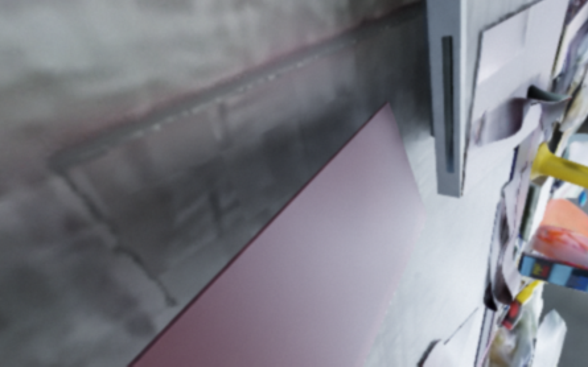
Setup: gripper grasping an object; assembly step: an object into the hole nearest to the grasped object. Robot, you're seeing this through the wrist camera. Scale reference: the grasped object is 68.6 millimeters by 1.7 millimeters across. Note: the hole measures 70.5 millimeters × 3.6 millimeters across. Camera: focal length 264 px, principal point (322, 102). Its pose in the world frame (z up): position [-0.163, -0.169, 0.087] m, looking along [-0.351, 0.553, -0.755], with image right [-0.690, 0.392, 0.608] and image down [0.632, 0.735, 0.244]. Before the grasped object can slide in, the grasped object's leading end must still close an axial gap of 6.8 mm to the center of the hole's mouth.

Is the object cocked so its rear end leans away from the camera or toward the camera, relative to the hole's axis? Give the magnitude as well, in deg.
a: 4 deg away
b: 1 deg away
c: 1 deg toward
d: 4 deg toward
d
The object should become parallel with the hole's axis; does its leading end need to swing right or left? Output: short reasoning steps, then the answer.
Leading end at (408, 162)
50 mm back along its center line: (358, 242)
If it were straight, that would be at (379, 259)
The difference has a component of 24.6 px left
At about 2.93 px/mm, that's 24.6 / 2.93 = 8.4 mm
Its rear end leans asin(8.4 / 50) = 10° that way, so its leading end points right
Final answer: left
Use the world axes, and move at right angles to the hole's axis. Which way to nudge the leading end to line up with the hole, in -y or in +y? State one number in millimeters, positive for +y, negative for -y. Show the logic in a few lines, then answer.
Move right ≈ 11.9 mm, along [-0.35, 0.30, 0.89]
Move away from the camera ≈ -28.6 mm, along [0.28, 0.94, -0.20]
y: 11.9 × 0.3 + -28.6 × 0.94 = -23.3 mm
Final answer: -23.3
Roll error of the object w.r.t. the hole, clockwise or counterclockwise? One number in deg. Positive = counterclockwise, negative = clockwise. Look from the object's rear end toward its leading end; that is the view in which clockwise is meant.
13
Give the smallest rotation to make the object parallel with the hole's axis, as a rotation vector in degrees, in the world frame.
[-4, -8, 5]
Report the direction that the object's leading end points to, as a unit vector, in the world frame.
[-0.92, 0.29, -0.27]
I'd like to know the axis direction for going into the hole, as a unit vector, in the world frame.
[-0.89, 0.18, -0.41]
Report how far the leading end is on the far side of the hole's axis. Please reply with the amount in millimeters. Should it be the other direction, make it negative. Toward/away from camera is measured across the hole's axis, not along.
28.6
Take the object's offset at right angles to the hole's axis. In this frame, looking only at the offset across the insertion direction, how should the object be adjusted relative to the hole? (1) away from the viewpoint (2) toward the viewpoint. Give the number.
2
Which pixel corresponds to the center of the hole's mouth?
(448, 114)
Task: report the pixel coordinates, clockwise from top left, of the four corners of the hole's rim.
(441, 36), (452, 35), (454, 173), (446, 172)
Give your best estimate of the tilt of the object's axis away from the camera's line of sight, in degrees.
44 deg
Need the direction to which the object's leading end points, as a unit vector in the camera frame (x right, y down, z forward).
[0.59, -0.43, 0.68]
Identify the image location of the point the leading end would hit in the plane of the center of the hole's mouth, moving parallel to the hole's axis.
(411, 153)
